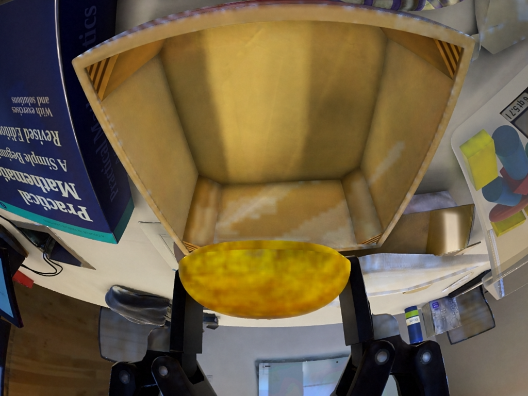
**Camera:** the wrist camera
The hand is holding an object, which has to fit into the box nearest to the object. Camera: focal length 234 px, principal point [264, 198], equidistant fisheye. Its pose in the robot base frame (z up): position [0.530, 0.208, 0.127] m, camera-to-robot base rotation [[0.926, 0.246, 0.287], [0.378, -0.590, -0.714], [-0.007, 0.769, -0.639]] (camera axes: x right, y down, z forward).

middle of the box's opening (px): [281, 183]
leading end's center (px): [264, 263]
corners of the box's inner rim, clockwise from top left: [82, 67], [464, 47], [377, 245], [188, 252]
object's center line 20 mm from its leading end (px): [264, 309]
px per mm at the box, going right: 2.5
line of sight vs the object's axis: 77.2°
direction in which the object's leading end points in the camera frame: [0.00, -0.88, 0.48]
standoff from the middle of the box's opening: 24.3 mm
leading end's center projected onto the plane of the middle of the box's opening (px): [264, 216]
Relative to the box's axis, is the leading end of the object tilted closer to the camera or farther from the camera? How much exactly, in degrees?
closer, 11.0°
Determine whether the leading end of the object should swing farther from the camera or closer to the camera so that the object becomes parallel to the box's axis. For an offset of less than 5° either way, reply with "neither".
farther
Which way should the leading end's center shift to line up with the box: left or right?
right
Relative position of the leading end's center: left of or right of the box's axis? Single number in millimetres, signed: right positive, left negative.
-7.9
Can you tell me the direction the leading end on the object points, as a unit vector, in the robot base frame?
[-0.08, 0.17, -0.98]
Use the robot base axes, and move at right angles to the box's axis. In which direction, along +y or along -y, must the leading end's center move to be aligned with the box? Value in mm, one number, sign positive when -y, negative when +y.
-24.2
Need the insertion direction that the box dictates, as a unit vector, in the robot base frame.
[0.00, 0.00, -1.00]
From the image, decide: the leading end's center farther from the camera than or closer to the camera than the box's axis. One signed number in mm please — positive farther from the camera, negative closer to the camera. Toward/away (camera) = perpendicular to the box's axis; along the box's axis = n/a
23.0
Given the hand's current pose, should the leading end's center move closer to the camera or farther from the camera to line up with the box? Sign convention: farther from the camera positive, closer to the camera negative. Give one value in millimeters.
-23.0
